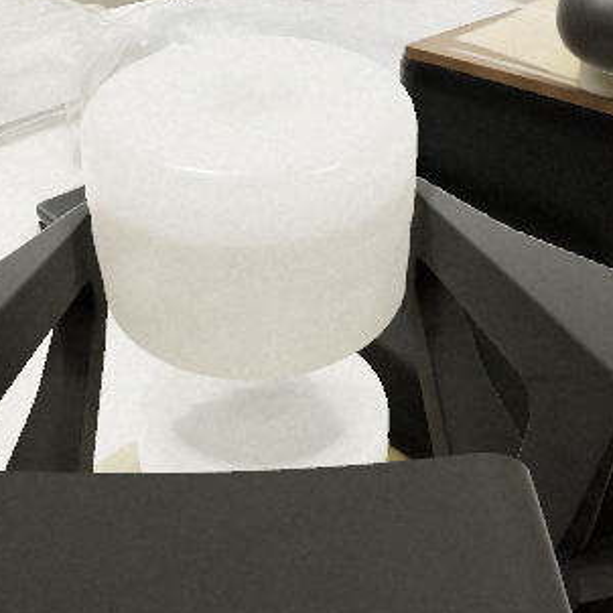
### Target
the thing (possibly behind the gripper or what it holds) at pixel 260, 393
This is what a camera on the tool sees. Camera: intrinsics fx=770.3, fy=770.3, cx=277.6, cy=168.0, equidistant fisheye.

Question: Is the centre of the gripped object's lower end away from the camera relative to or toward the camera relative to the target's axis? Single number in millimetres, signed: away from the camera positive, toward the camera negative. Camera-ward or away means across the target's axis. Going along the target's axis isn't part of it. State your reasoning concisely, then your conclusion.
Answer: Leading end at (255, 268), target at (260, 393)
Gap along the axis ≈ 32.6 mm
Pushed straight on, it lands at (261, 402)
Its miss has a component of 8.5 px toward the camera
Scale that way ≈ 3.31 px/mm
Offset = 8.5 / 3.31 = 2.6 mm
Answer: -2.6
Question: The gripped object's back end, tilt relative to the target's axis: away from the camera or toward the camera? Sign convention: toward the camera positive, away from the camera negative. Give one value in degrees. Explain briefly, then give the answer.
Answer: Leading end at (255, 268)
30 mm back along its center line: (247, 119)
If it were straight, that would be at (248, 110)
The difference has a component of 8.0 px toward the camera
At about 2.35 px/mm, that's 8.0 / 2.35 = 3.4 mm
Its back end leans asin(3.4 / 30) = 7° that way, so its leading end points away from the camera
Answer: 7
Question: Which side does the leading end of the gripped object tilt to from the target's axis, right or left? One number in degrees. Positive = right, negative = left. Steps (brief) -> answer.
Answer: Leading end at (255, 268)
30 mm back along its center line: (247, 119)
If it were straight, that would be at (248, 110)
The difference has a component of 1.2 px left
At about 6.33 px/mm, that's 1.2 / 6.33 = 0.2 mm
Its back end leans asin(0.2 / 30) = 0° that way
Answer: 0
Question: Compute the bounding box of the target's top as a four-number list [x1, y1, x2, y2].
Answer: [140, 322, 380, 483]
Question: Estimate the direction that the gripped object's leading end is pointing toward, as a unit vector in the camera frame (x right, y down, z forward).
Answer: [0.02, 0.84, 0.54]
